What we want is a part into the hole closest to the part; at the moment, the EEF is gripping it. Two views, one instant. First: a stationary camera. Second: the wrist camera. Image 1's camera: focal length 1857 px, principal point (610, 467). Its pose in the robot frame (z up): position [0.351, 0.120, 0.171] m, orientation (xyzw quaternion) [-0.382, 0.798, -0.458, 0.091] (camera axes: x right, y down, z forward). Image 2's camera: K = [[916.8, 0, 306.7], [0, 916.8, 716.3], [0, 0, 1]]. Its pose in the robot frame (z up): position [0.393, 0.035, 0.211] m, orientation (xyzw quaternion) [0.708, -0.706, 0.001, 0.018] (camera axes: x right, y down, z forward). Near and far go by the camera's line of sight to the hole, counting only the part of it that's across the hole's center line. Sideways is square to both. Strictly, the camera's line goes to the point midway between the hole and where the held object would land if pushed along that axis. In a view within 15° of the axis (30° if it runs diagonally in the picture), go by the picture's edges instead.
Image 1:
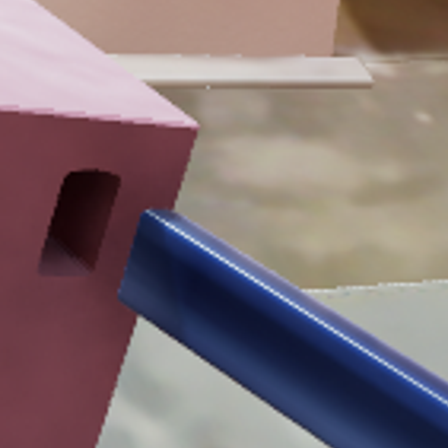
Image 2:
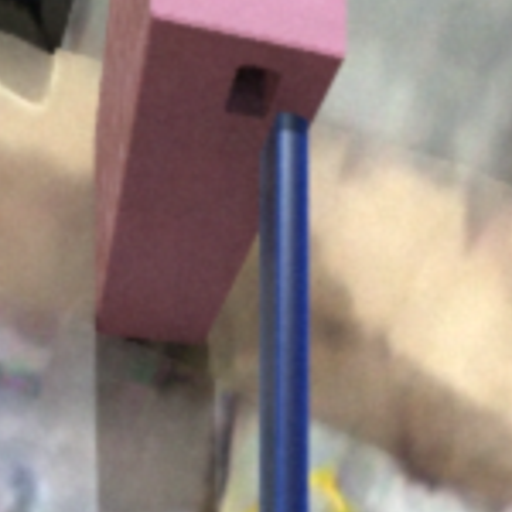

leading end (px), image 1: (149, 255)
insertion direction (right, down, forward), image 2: [0.00, -1.00, -0.02]
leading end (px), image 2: (284, 135)
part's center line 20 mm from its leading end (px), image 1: (289, 348)
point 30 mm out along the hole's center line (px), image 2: (252, 321)
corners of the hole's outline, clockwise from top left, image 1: (66, 167), (124, 171), (91, 276), (34, 275)
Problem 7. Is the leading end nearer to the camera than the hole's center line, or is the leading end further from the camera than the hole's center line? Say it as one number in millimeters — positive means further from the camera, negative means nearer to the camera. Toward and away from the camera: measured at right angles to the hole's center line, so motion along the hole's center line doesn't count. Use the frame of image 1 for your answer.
4
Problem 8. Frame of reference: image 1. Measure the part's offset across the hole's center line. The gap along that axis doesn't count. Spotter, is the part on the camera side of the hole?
No
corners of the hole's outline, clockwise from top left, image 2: (239, 62), (284, 71), (264, 119), (223, 112)
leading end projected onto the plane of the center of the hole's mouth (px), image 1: (120, 231)
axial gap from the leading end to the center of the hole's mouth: 4 mm
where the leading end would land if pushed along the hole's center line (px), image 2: (284, 102)
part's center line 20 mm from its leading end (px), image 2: (283, 278)
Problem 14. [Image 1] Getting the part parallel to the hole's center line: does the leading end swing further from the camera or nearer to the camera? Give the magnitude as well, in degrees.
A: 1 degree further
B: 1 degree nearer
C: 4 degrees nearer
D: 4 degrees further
C
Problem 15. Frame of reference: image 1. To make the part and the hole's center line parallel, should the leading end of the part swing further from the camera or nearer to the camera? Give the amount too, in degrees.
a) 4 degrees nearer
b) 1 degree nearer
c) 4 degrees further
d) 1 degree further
a
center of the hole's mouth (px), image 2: (252, 92)
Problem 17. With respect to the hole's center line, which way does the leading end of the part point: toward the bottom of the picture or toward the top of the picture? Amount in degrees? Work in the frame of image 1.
4 degrees down
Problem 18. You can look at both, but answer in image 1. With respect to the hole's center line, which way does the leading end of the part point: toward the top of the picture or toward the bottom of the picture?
down
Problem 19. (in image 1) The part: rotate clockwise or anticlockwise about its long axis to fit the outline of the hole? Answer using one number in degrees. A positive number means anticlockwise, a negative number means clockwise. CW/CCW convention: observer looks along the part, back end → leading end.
3
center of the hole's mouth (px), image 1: (79, 223)
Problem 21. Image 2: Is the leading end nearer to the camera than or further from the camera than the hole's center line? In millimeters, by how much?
2 mm further
